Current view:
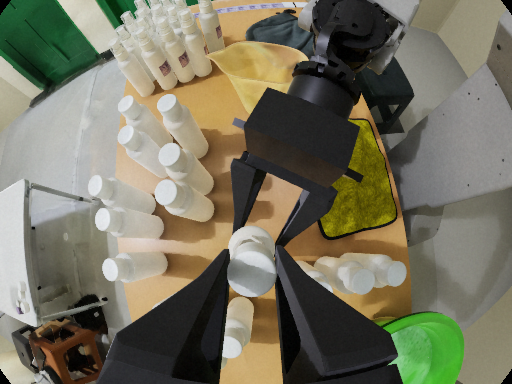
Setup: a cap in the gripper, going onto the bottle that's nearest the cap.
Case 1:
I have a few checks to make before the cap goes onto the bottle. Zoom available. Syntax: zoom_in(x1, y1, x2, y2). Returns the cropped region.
zoom_in(190, 210, 290, 310)
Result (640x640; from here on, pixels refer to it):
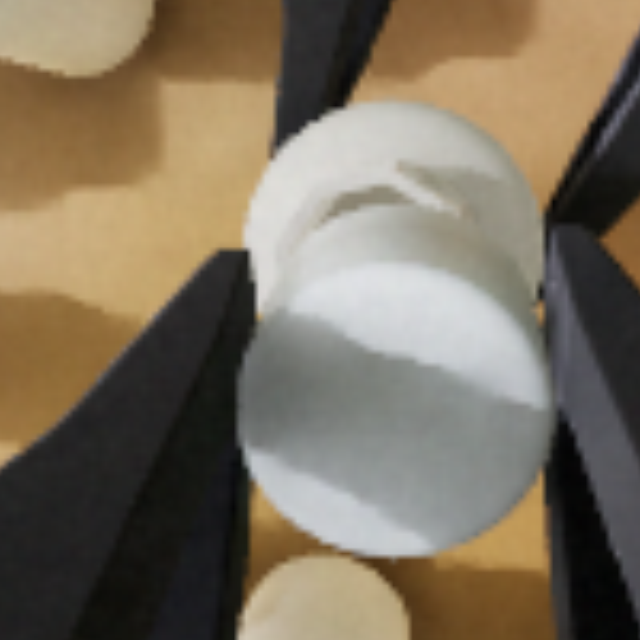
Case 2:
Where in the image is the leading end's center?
[400, 334]
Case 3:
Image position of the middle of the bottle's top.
[373, 267]
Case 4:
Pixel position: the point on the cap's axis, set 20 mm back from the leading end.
[395, 408]
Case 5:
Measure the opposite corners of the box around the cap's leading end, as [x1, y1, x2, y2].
[264, 202, 538, 460]
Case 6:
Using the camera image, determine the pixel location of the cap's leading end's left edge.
[264, 333]
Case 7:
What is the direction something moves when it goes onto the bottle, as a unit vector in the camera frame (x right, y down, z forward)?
[0.04, 0.21, 0.98]
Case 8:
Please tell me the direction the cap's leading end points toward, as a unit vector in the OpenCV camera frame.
[0.00, 0.03, 1.00]
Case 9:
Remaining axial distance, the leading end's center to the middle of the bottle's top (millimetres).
Unclear when looking along the axis: roughly 6 to 21 mm. A side view would help.
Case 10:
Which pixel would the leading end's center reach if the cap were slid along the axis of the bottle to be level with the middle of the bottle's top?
[406, 323]
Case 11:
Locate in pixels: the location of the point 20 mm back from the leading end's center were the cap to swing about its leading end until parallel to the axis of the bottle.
[387, 365]
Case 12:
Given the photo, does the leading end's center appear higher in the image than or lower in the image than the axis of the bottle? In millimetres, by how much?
lower, 5.6 mm
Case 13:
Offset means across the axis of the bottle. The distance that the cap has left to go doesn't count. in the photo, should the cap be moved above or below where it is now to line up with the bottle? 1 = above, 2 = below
1
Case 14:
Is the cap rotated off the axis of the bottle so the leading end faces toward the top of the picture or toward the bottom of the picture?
up
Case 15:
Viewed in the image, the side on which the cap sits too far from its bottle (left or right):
Right
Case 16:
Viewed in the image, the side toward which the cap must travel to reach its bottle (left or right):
Left
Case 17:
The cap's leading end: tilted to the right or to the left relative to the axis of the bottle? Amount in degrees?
left, 2 degrees
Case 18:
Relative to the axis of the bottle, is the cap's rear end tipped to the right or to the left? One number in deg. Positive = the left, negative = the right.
-2
